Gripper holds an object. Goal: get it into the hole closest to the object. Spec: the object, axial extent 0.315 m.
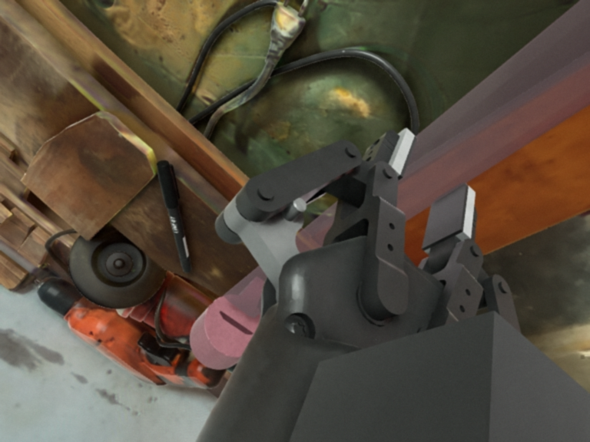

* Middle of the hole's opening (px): (235, 324)
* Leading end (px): (238, 307)
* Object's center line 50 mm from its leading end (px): (264, 288)
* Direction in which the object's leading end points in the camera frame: [-0.54, 0.47, 0.70]
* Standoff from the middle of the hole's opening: 21.0 mm
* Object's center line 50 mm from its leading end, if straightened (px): (261, 285)
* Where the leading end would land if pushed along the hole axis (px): (229, 315)
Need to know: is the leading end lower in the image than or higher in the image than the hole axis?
Higher
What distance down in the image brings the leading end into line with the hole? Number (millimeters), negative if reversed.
+7.6
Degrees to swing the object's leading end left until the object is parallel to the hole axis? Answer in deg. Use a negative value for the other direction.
-3.3
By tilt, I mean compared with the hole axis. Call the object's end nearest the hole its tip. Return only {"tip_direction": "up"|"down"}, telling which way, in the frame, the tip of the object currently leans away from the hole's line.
{"tip_direction": "up"}
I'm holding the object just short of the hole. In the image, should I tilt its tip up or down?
Down
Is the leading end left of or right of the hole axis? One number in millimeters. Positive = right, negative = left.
-6.8
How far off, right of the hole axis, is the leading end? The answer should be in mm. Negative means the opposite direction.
-6.8
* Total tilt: 3.9°
